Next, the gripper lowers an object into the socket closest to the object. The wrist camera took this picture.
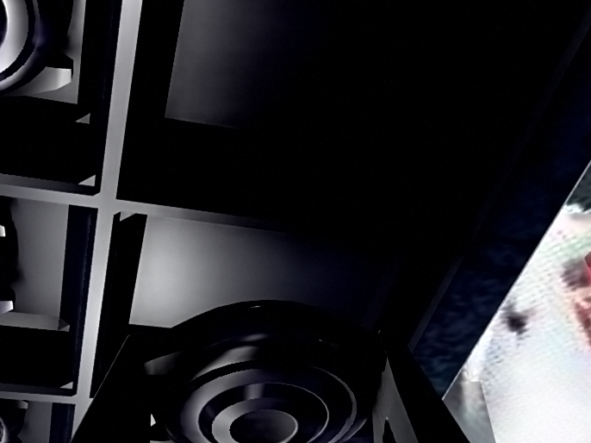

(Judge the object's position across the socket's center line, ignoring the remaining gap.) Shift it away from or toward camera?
Away
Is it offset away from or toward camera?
Toward
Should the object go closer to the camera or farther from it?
Farther
